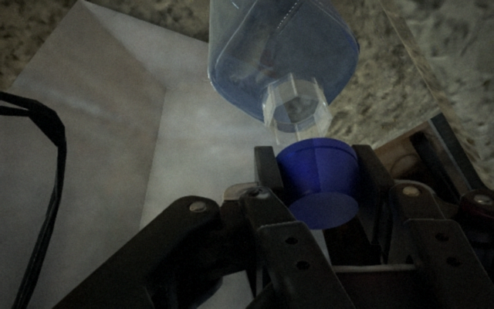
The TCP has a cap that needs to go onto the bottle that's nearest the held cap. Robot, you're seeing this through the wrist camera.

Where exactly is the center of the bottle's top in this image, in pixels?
[299, 122]

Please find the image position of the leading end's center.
[314, 162]

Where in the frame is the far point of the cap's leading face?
[320, 185]

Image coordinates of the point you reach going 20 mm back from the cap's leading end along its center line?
[321, 208]

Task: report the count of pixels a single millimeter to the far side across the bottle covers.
2.1

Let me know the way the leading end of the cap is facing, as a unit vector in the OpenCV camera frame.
[-0.03, -0.78, 0.62]

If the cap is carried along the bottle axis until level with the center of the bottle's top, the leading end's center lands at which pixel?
[308, 143]

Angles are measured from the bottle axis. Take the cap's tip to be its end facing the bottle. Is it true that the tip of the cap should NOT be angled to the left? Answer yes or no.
no

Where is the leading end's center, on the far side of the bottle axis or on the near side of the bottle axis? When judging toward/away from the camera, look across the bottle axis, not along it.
Far side

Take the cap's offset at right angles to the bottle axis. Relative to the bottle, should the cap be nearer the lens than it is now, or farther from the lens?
Nearer

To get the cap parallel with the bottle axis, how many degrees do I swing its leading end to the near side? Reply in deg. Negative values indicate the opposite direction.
-14
